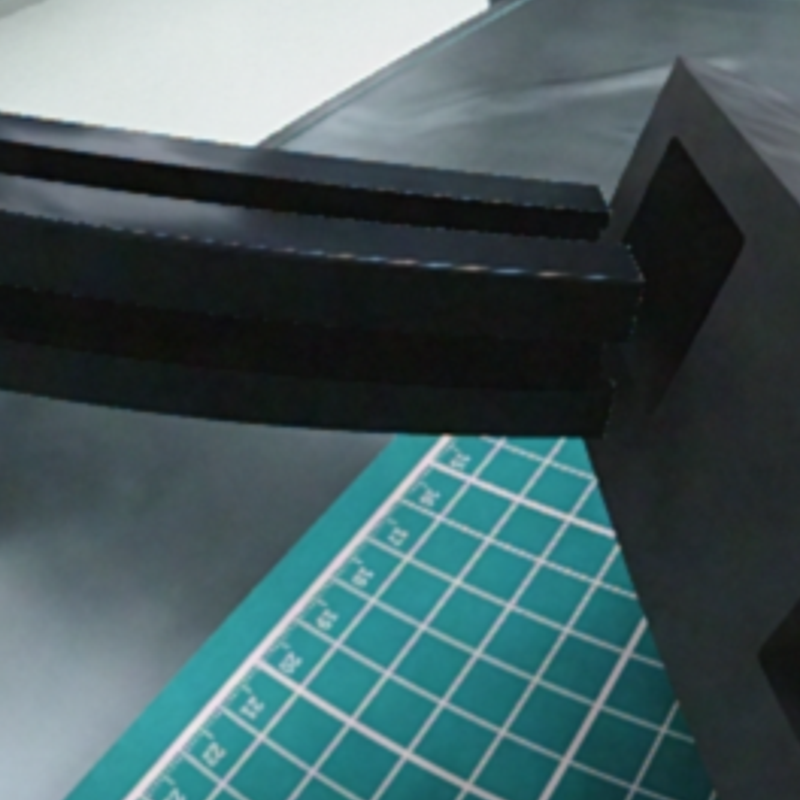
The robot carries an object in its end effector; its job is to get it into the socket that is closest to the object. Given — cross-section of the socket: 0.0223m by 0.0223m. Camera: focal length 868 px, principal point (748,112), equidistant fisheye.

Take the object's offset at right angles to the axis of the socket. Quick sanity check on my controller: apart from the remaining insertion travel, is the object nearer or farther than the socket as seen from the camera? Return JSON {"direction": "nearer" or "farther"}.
{"direction": "farther"}

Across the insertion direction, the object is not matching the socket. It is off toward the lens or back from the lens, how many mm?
Back from the lens, 3.7 mm.

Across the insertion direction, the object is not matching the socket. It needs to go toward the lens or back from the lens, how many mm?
Toward the lens, 3.7 mm.

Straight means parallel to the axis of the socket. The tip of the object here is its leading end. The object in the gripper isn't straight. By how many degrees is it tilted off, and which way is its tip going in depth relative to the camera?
6°, tip toward the camera

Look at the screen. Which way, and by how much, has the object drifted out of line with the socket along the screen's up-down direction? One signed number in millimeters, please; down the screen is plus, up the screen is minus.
+5.3 mm

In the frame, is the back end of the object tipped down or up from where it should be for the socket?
down

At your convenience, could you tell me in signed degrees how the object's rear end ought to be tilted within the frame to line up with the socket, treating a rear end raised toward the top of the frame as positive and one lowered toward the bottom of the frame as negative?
+8°
